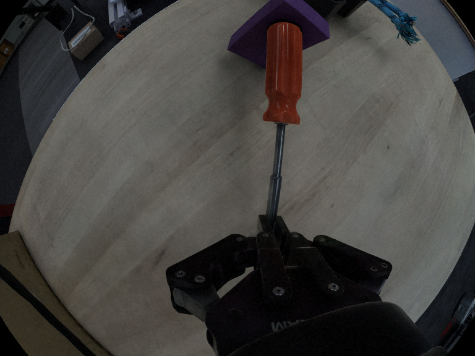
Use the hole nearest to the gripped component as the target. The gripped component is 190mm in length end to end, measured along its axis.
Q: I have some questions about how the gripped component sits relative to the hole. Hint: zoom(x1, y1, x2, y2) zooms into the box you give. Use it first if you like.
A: zoom(180, 0, 400, 220)
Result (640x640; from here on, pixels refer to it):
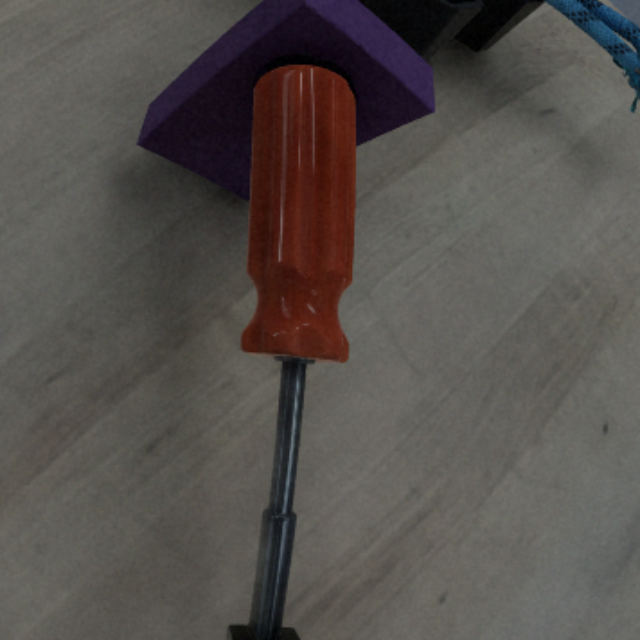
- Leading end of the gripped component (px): (304, 82)
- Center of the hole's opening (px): (305, 91)
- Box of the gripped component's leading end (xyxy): [260, 60, 348, 102]
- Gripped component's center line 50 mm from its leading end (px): (301, 234)
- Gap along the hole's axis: 4.2 mm
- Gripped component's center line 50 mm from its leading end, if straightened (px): (286, 211)
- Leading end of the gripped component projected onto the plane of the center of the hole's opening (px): (305, 74)
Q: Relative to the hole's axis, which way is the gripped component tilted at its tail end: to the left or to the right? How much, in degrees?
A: Right, 6 deg
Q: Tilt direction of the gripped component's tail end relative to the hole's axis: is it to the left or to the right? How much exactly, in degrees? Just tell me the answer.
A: Right, 6 deg
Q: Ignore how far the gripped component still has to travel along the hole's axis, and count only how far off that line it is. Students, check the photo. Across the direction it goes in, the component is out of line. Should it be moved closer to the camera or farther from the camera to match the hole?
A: Farther
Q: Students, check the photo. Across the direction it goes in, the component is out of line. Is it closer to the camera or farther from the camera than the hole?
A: Closer
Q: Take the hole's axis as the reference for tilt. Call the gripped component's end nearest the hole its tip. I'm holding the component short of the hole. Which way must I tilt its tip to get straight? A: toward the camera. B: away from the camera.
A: B
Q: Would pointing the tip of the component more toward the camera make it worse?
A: Yes
